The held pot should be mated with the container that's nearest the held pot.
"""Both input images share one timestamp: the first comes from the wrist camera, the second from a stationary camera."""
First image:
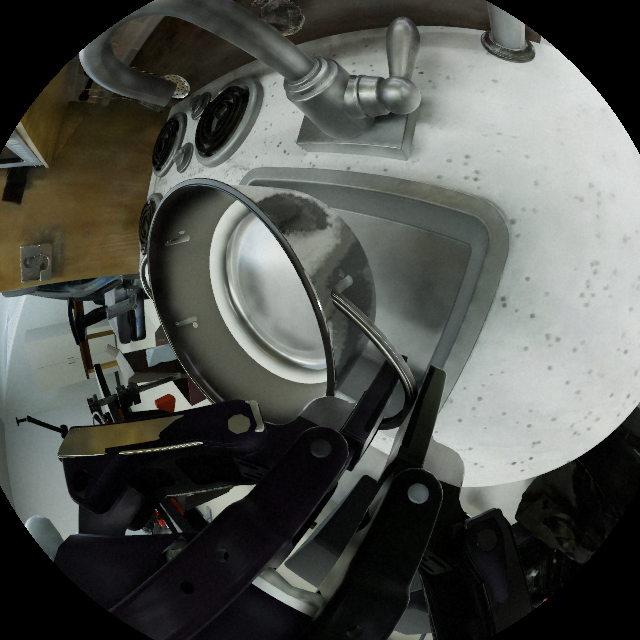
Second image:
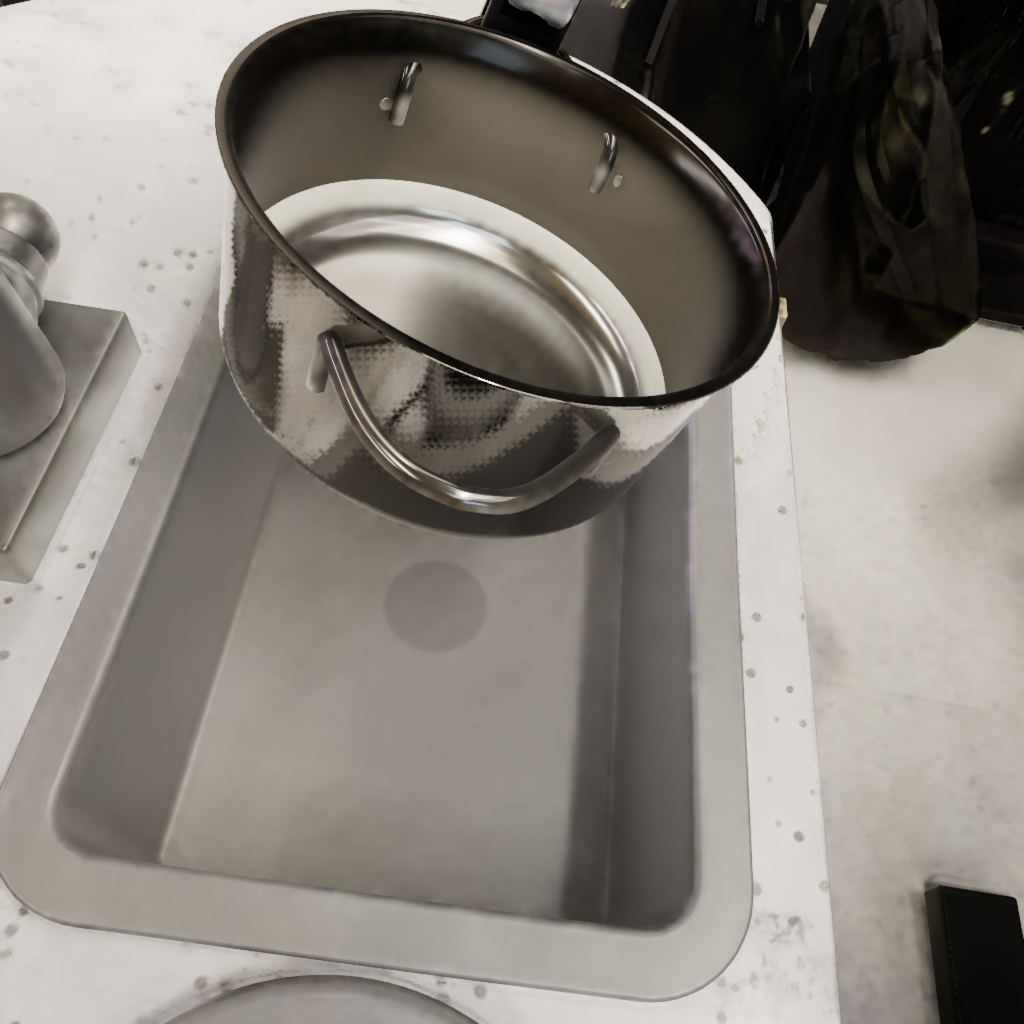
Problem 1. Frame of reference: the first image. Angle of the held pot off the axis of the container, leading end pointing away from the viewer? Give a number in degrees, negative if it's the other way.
-1
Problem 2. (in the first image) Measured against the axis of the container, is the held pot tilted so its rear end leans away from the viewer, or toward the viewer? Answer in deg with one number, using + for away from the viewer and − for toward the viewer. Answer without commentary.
1
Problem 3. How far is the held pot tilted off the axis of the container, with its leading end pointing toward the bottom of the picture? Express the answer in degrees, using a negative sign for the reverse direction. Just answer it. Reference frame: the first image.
-14
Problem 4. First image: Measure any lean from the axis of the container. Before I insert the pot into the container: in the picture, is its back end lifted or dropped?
Dropped
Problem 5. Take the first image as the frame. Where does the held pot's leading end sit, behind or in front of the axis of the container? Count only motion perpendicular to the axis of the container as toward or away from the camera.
In front
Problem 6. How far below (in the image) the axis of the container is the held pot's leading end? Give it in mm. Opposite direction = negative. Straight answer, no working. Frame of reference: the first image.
1.6
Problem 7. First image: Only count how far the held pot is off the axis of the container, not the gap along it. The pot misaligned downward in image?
Yes
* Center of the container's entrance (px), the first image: [316, 282]
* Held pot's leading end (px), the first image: [288, 287]
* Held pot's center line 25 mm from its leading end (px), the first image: [259, 301]
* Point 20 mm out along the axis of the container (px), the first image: [300, 284]
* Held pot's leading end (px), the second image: [443, 370]
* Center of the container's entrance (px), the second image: [440, 506]
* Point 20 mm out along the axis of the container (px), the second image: [443, 468]
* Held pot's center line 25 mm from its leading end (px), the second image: [472, 302]
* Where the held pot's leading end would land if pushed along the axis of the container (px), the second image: [436, 474]
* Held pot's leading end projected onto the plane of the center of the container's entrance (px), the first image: [329, 283]
